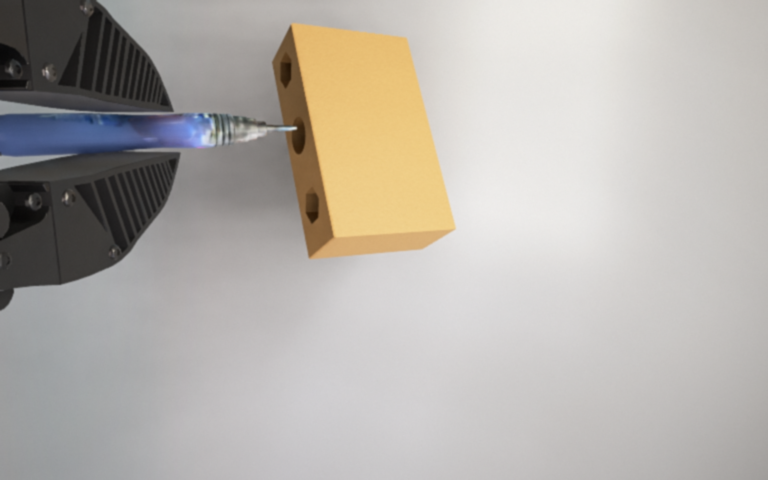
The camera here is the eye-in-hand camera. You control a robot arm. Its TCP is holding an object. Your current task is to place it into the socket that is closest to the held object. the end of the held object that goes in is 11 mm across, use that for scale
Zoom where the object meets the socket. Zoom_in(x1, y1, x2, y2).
zoom_in(160, 60, 350, 250)
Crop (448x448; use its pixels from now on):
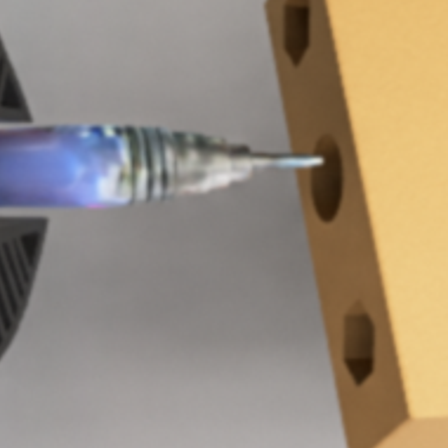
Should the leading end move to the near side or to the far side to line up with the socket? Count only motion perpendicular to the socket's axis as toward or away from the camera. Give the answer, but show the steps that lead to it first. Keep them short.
Leading end at (322,160), socket at (326,178)
Gap along the axis ≈ 3.4 mm
Pushed straight in, it lands at (344,160)
Its miss has a component of 18.0 px to the near side
Scale that way ≈ 2.48 px/mm
Offset = 18.0 / 2.48 = 7.3 mm
So: Far side
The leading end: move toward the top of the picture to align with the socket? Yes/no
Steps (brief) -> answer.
Leading end at (322,160), socket at (326,178)
Gap along the axis ≈ 3.4 mm
Pushed straight in, it lands at (344,160)
Its miss has a component of 18.2 px toward the top of the picture
Scale that way ≈ 6.76 px/mm
Offset = 18.2 / 6.76 = 2.7 mm
So: No
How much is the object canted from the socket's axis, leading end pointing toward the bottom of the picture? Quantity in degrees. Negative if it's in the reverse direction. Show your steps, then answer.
Leading end at (322,160)
30 mm back along its center line: (111,165)
If it were straight, that would be at (114,153)
The difference has a component of 12.2 px toward the bottom of the picture
At about 7.45 px/mm, that's 12.2 / 7.45 = 1.6 mm
Its rear end leans asin(1.6 / 30) = 3° that way, so its leading end points toward the top of the picture
So: -3
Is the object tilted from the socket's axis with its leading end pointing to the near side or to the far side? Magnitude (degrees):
5° to the near side
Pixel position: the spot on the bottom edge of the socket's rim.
(326,223)
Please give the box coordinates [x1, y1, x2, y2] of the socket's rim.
[310, 133, 342, 222]
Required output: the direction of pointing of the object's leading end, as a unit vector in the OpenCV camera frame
[0.91, -0.11, 0.41]
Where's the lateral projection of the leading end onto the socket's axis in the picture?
(305,178)
